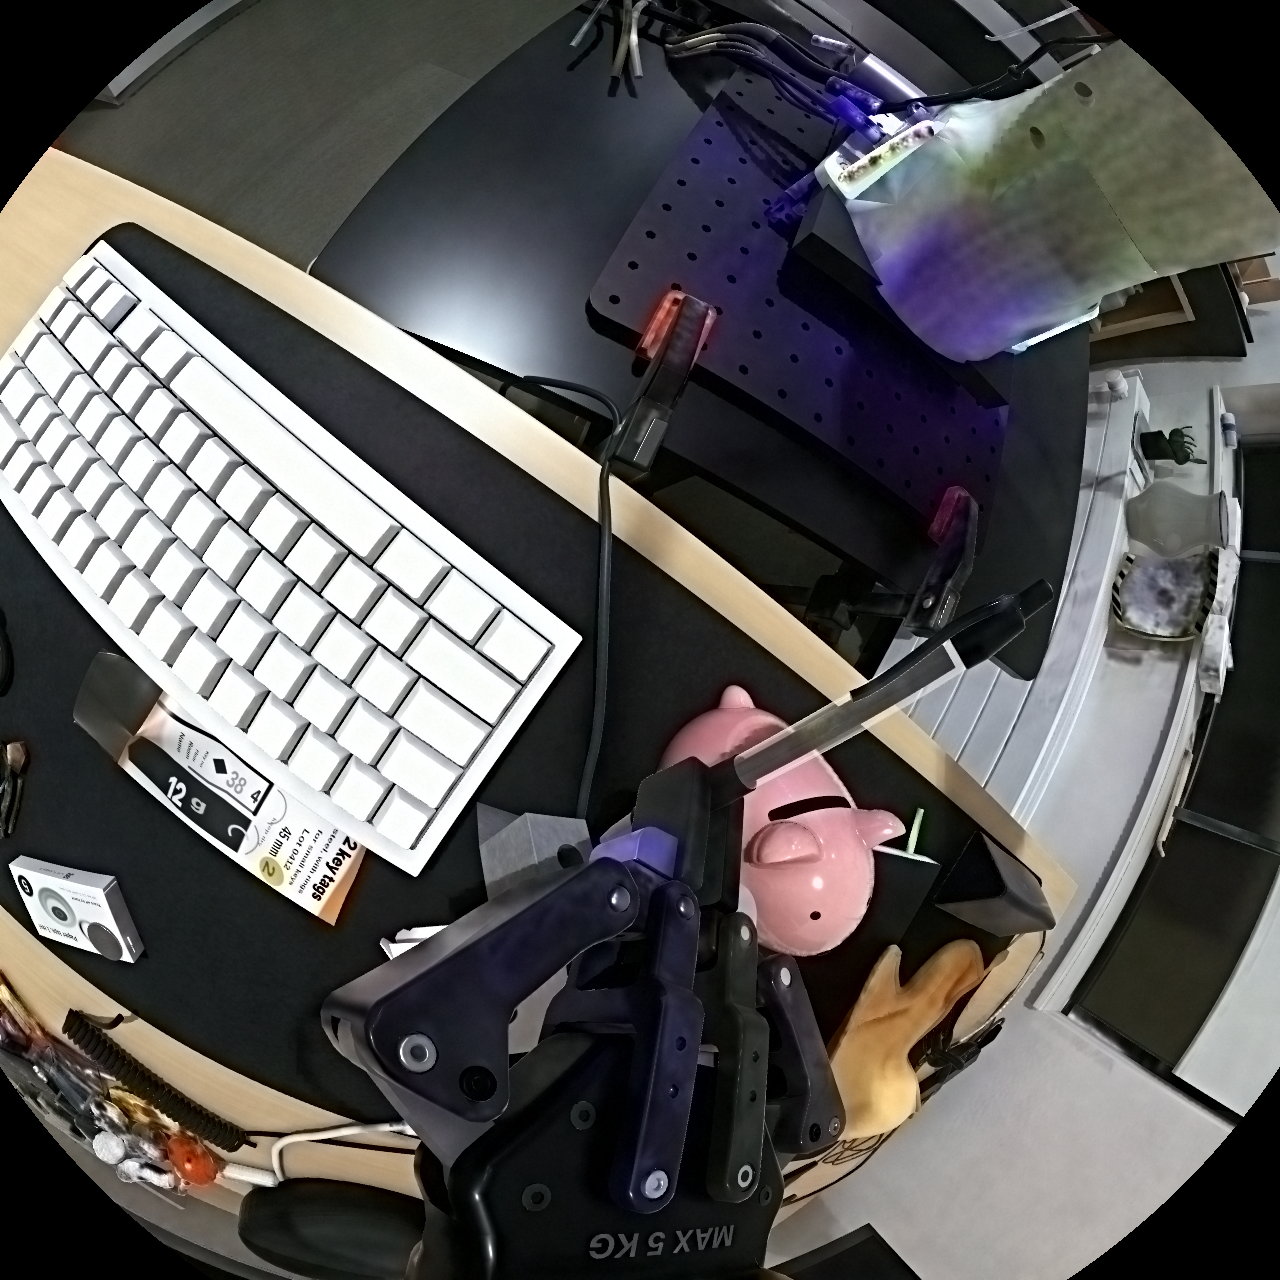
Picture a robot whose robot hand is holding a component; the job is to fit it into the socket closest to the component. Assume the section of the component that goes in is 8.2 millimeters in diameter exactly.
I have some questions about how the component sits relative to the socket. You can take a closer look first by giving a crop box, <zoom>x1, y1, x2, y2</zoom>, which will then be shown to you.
<zoom>540, 780, 670, 910</zoom>
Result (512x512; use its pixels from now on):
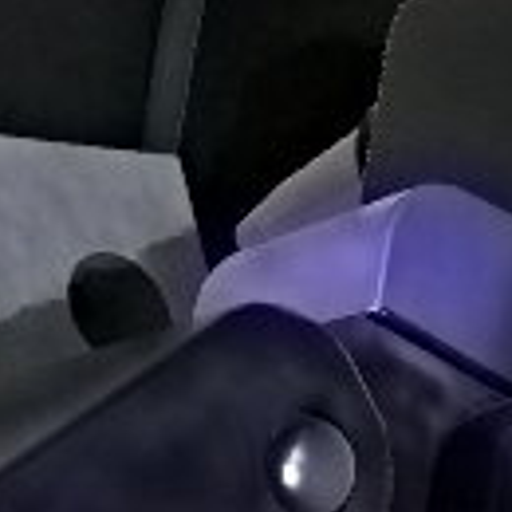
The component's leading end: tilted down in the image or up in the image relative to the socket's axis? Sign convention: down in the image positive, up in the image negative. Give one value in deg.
-5.2
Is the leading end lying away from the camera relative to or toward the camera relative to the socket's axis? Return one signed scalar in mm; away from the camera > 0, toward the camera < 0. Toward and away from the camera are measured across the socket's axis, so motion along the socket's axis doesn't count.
2.3
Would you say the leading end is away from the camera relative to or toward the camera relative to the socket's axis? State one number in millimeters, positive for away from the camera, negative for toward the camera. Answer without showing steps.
2.3
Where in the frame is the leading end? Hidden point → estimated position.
(251, 241)
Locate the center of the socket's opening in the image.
(120, 311)
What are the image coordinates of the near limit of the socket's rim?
(80, 334)
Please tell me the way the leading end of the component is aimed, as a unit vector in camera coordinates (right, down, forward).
[-0.71, 0.53, 0.47]
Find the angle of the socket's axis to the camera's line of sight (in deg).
45.0°
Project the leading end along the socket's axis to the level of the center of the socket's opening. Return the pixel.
(140, 306)
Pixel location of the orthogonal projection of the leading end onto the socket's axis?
(232, 245)
